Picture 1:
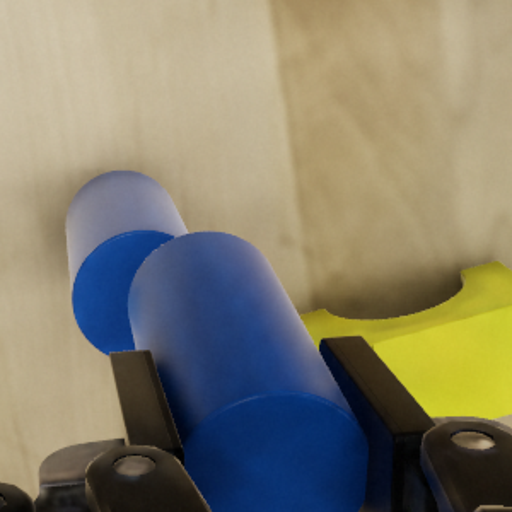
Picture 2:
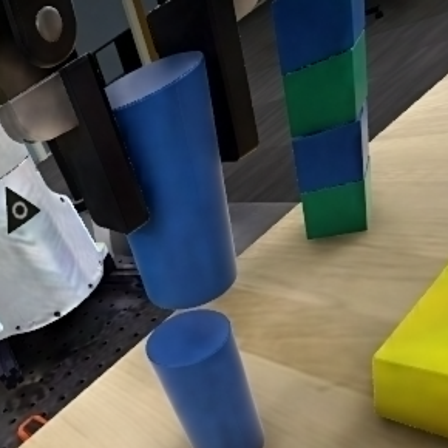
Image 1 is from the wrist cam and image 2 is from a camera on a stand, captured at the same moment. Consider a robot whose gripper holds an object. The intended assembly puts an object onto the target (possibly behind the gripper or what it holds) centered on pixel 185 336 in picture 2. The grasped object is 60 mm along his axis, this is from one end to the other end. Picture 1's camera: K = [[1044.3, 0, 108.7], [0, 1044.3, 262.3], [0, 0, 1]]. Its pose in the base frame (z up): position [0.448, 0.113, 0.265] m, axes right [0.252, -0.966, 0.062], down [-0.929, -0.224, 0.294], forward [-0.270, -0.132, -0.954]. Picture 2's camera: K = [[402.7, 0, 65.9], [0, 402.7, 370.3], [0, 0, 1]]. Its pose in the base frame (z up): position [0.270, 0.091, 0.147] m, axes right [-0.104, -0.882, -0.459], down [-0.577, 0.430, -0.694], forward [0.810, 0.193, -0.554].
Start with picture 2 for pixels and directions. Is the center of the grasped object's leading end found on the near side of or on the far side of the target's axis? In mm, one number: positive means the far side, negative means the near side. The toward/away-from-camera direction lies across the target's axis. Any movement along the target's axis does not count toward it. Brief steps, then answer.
Picture 2: leading end at [190, 280], target at [185, 336]
Picture 1: leading end at [202, 300], target at [142, 299]
Let g be the gap along the axis, d the offset away from picture 2's camera, and s the offset to the right in picture 2
s ≈ 7.6 mm
In picture 2 it looks 16.6 mm out along the axis: 0.8 g + 0.6 d - 0.02 s = 16.6
In picture 1 it looks 3.4 mm out along the axis: 0.34 g - 0.73 d + 0.59 s = 3.4
Solving: g = 14.7 mm, d = 8.3 mm
Final answer: 8.3

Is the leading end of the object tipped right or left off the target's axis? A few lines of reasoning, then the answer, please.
Leading end at [190, 280]
50 mm back along its center line: [150, 124]
If it were straight, that would be at [135, 126]
The difference has a component of 13.7 px right
At about 4.19 px/mm, that's 13.7 / 4.19 = 3.3 mm
Its tail end leans asin(3.3 / 50) = 4° that way, so its leading end points left
Final answer: left

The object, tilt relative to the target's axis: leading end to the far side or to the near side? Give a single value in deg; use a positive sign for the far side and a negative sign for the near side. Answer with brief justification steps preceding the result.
If it were straight, the object would be seen about 60° from end-on
It's seen about 54° from end-on
Its tail end leans 60 - 54 = 6° to the near side, so its leading end points to the far side
Final answer: 6
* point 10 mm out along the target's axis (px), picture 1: [147, 315]
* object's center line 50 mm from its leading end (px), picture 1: [257, 444]
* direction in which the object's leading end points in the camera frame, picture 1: [-0.08, -0.40, 0.91]
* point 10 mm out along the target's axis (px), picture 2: [176, 313]
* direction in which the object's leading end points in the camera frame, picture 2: [0.40, 0.65, 0.64]
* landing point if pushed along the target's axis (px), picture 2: [202, 314]
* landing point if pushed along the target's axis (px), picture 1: [192, 276]
